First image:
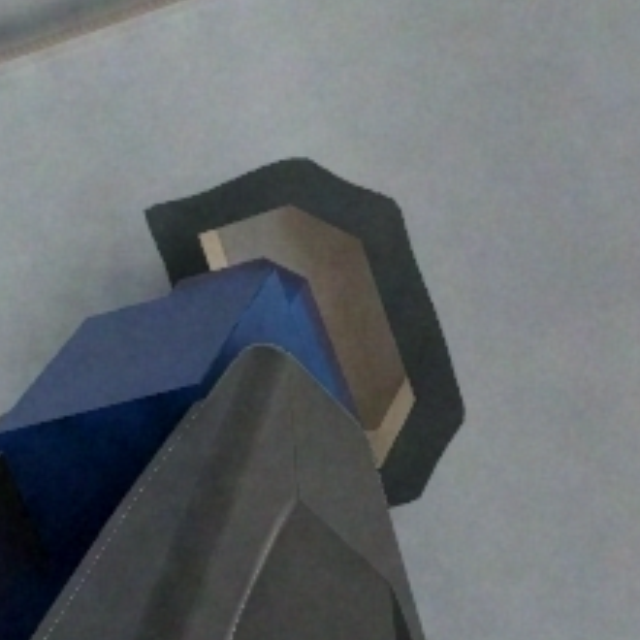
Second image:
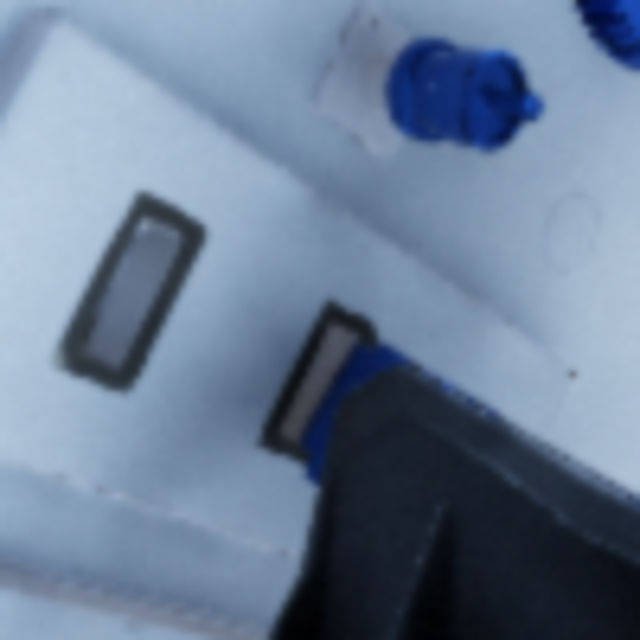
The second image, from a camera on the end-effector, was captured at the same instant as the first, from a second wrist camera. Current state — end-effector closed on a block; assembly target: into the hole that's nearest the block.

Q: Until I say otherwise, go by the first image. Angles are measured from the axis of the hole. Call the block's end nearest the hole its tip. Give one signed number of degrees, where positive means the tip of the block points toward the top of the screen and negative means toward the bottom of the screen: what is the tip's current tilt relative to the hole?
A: 12
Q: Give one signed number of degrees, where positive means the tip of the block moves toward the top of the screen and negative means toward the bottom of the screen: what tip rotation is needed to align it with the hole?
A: -12
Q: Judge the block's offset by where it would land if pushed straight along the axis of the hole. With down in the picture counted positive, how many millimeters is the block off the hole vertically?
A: 1.0 mm
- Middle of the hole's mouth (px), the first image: (315, 346)
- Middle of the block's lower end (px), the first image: (282, 384)
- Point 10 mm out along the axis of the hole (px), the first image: (312, 378)
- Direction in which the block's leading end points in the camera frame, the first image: [0.33, -0.31, 0.89]
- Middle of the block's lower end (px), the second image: (347, 401)
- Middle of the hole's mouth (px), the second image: (327, 389)
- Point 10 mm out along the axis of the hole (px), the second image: (369, 409)
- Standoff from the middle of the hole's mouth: 7.3 mm
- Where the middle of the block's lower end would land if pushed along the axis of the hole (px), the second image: (316, 387)
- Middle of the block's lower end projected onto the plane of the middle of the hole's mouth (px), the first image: (286, 361)
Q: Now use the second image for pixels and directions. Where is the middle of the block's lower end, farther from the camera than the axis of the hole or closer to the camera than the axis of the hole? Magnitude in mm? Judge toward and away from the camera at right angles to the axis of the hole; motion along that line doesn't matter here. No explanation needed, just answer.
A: 2.1 mm closer
